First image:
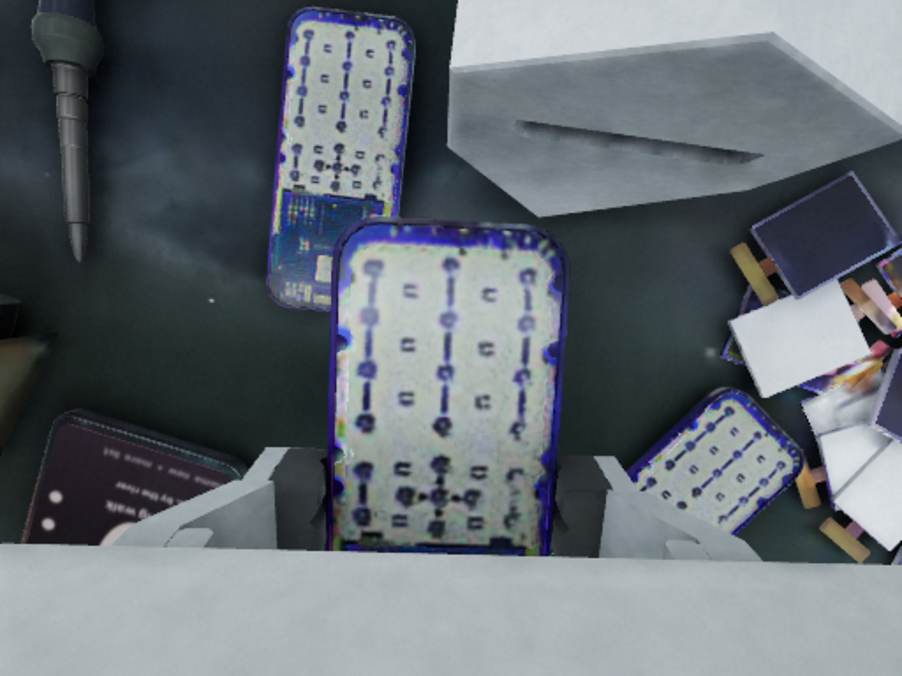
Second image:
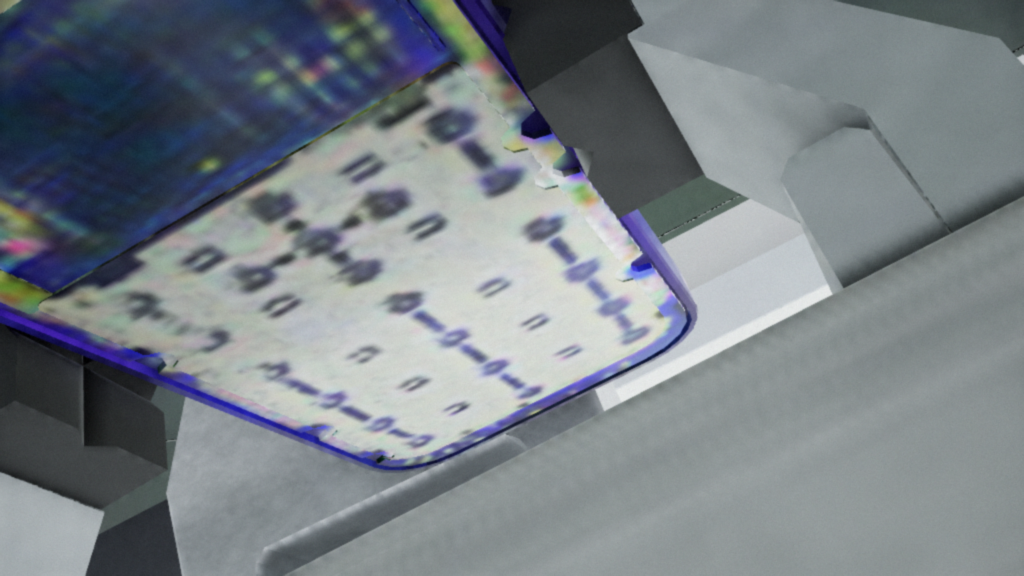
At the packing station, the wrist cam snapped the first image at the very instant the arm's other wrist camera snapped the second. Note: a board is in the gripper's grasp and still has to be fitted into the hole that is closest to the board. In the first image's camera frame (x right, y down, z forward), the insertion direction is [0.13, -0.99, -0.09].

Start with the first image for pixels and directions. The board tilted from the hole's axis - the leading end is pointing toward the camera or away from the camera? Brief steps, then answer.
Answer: If it were straight, the board would be seen about 82° from end-on
It's seen about 84° from end-on
Its tail end leans 84 - 82 = 2° away from the camera, so its leading end points toward the camera
Answer: toward
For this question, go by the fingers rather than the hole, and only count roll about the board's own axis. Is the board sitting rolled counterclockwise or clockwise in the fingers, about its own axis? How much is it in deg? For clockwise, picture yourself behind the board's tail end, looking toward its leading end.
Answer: 1 degree clockwise
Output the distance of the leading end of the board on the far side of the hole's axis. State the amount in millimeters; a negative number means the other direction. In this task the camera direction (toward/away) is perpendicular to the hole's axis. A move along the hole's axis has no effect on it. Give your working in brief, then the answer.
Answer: The first image: leading end at [453, 221], hole at [633, 144]
The second image: leading end at [545, 386], hole at [390, 519]
Let g be the gap along the axis, d the offset away from the first image's camera, and s the offset to the right in the first image
s ≈ -34.3 mm
In the first image it looks 16.4 mm out along the axis: 0.96 g + 0.29 d + 0.04 s = 16.4
In the second image it looks -24.4 mm across the axis (down is positive): -0.6 d + 0.8 s = -24.4
Solving: g = 20.0 mm, d = -5.1 mm
Answer: -5.1
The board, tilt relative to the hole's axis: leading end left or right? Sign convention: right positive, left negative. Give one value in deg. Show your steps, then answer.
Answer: Leading end at [453, 221]
50 mm back along its center line: [442, 453]
If it were straight, that would be at [423, 454]
The difference has a component of 18.0 px right
At about 4.54 px/mm, that's 18.0 / 4.54 = 4.0 mm
Its tail end leans asin(4.0 / 50) = 5° that way, so its leading end points left
Answer: -5
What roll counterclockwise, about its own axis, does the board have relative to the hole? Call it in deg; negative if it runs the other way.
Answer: -1
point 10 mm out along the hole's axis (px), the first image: [625, 193]
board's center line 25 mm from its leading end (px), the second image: [466, 327]
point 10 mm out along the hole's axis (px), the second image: [362, 507]
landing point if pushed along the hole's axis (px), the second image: [583, 424]
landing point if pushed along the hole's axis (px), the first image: [466, 121]
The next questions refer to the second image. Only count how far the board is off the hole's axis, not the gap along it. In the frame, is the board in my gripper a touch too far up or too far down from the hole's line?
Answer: up
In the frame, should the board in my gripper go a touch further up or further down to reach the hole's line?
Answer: down
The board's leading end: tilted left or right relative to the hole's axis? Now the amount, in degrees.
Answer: 5 degrees right
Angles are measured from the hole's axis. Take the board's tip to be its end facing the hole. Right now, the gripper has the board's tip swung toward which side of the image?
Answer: Right
